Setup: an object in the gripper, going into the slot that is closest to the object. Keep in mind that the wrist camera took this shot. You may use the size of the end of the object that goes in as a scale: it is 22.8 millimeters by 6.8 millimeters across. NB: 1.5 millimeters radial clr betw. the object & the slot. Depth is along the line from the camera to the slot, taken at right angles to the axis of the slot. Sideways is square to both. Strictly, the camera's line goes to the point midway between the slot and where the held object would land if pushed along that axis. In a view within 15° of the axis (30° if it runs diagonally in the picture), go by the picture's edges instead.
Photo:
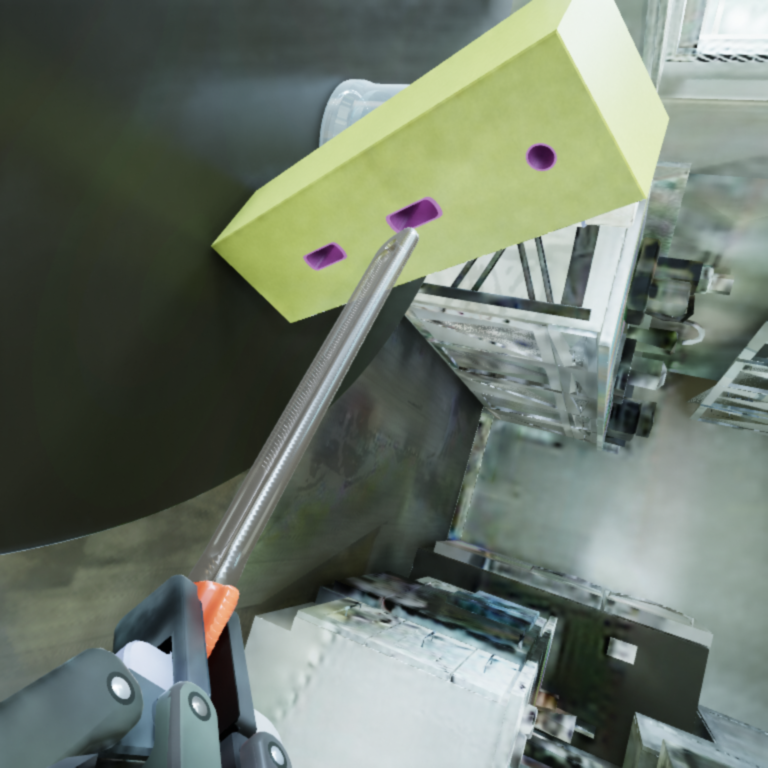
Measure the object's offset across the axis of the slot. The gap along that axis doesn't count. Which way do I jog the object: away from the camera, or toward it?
toward
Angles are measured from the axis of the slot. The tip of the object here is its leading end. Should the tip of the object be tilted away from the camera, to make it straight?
No
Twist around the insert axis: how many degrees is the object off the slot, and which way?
4°, counterclockwise
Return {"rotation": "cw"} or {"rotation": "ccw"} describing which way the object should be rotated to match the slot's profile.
{"rotation": "cw"}
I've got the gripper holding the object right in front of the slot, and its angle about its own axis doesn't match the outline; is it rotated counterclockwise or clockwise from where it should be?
It's rotated 4° counterclockwise from where it should be.
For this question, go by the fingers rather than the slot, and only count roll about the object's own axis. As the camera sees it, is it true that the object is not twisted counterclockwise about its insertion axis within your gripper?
No
